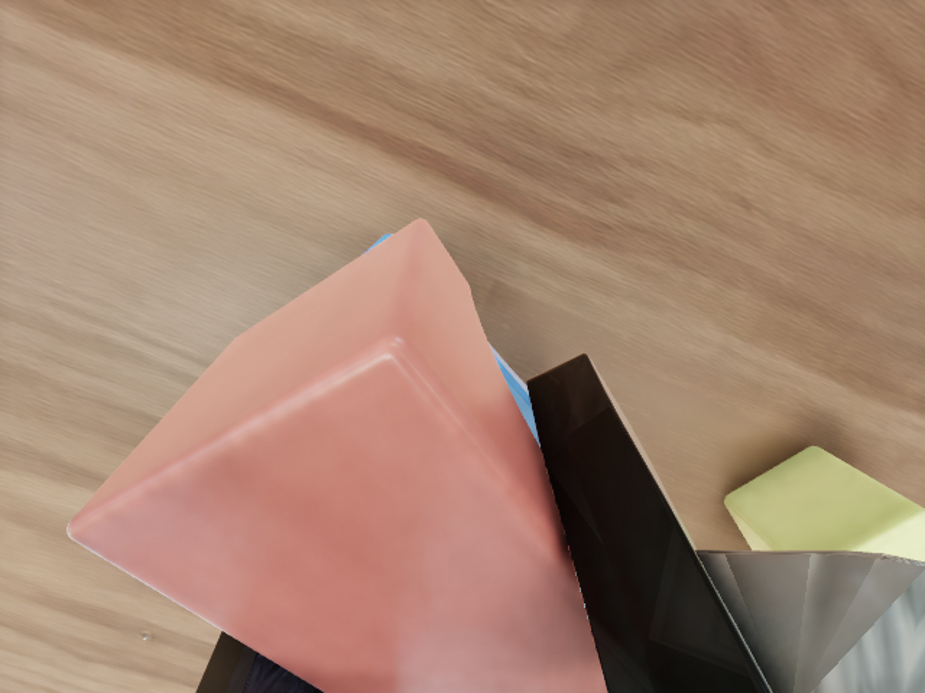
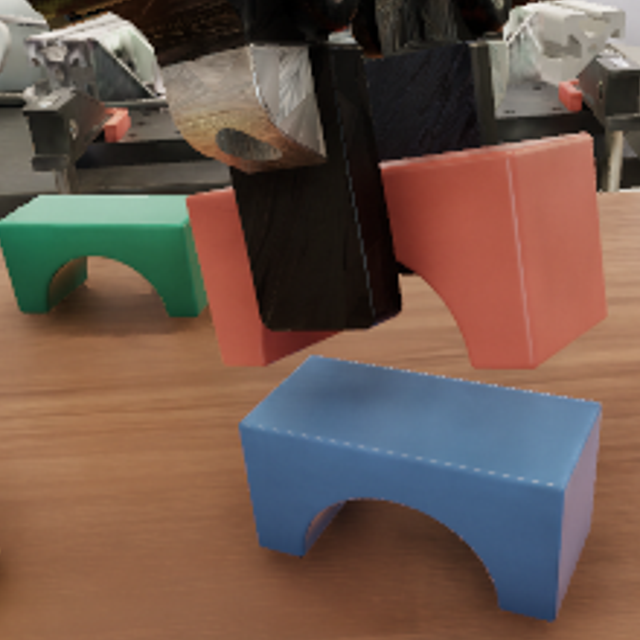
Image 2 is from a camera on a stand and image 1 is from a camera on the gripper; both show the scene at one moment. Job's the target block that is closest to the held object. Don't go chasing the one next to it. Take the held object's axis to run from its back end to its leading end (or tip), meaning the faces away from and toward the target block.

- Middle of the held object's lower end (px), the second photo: [408, 344]

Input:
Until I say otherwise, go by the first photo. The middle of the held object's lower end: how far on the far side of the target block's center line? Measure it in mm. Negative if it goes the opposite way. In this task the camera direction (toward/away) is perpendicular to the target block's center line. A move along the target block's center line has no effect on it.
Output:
-1.9
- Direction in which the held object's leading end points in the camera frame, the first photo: [-0.02, -0.49, 0.87]
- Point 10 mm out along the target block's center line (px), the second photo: [417, 362]
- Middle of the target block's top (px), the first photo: [440, 413]
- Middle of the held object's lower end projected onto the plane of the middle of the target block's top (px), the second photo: [412, 420]
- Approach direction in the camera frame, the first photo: [-0.03, -0.24, 0.97]
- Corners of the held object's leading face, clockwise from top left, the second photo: [220, 368], [321, 325], [609, 318], [536, 371]
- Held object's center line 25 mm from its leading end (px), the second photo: [384, 193]
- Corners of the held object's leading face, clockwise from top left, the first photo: [233, 337], [423, 212], [624, 518], [475, 578]
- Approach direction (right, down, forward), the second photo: [0.05, 0.85, 0.53]

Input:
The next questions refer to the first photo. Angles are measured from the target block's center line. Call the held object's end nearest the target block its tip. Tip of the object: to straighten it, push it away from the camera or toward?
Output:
Away

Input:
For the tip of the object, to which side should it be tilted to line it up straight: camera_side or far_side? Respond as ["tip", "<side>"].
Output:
["tip", "far_side"]
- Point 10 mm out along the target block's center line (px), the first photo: [439, 437]
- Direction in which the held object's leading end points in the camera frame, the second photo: [0.15, 0.94, 0.31]

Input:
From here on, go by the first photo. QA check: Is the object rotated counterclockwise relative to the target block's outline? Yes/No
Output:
No

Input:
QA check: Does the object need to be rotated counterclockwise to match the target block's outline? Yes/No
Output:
Yes
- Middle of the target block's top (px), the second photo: [419, 411]
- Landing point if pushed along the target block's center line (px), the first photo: [454, 403]
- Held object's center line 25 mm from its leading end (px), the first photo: [458, 611]
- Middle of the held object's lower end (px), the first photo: [456, 440]

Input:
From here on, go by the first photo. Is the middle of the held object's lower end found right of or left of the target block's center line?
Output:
Right

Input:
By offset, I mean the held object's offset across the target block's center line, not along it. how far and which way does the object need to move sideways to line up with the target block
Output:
2.5 mm left
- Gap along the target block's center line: 15.1 mm

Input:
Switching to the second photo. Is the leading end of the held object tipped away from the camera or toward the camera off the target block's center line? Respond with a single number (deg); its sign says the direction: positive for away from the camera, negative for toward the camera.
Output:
-14

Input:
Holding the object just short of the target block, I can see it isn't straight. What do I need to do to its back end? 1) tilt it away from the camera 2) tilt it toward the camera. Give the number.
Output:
2
